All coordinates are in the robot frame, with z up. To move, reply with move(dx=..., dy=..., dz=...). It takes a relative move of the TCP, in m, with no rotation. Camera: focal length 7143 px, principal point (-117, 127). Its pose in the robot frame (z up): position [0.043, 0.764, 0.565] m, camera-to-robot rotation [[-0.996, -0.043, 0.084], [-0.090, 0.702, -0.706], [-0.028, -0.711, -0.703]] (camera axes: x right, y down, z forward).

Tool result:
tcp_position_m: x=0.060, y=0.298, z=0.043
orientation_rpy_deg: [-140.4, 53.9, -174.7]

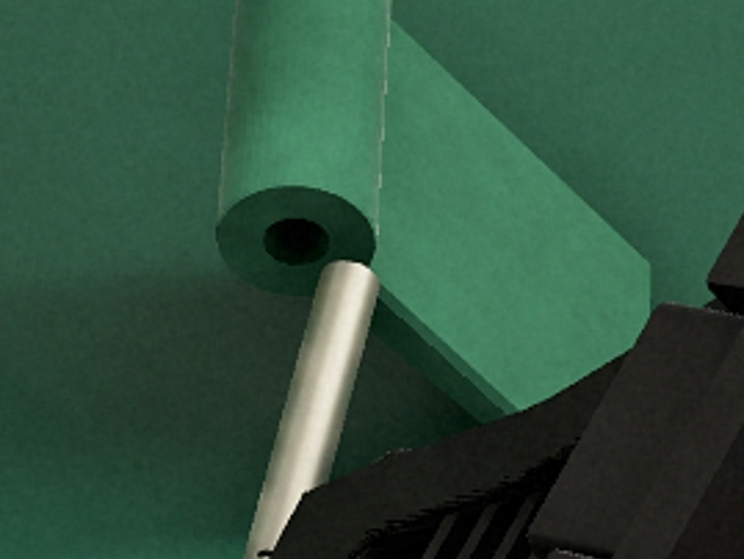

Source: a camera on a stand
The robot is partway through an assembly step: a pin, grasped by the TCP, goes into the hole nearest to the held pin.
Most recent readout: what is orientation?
[-140.4, 53.9, -174.7]

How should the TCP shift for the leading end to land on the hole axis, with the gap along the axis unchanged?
move(dx=0.006, dy=0.000, dz=-0.002)

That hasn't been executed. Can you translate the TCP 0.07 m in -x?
move(dx=-0.070, dy=0.000, dz=0.000)
